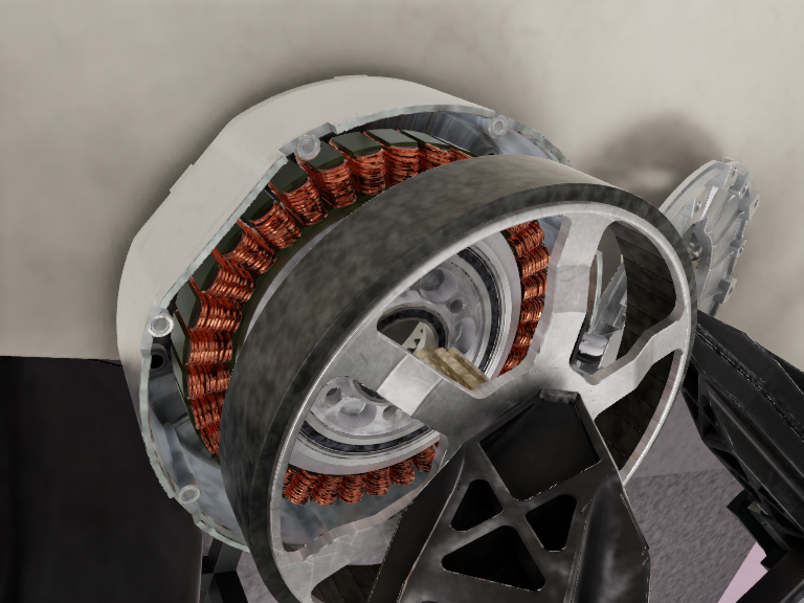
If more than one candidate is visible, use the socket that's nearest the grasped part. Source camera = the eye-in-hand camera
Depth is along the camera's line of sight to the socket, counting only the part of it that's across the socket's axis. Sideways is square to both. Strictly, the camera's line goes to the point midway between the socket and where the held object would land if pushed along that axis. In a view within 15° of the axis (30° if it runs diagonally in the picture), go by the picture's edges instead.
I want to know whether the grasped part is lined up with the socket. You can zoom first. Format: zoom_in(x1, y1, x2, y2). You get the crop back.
zoom_in(320, 260, 520, 460)
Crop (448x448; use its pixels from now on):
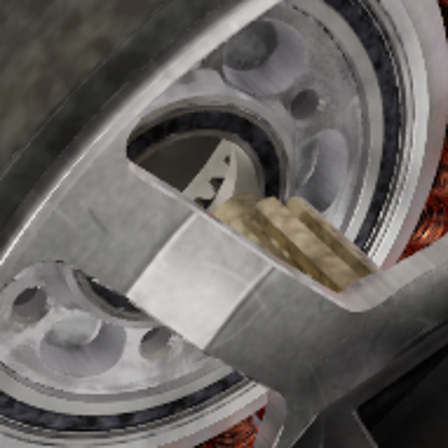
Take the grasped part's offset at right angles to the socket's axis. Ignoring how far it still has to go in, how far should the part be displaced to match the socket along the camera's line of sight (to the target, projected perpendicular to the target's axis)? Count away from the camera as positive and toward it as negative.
-3 mm
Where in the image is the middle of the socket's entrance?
[183, 215]
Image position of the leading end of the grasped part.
[238, 222]
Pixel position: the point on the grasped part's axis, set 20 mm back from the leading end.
[375, 357]
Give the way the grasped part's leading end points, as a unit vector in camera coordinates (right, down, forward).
[-0.49, -0.44, 0.75]
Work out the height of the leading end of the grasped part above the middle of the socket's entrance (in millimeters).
2 mm
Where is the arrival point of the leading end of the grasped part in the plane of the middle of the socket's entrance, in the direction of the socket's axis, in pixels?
[226, 210]
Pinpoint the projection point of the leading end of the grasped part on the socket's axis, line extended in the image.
[194, 227]
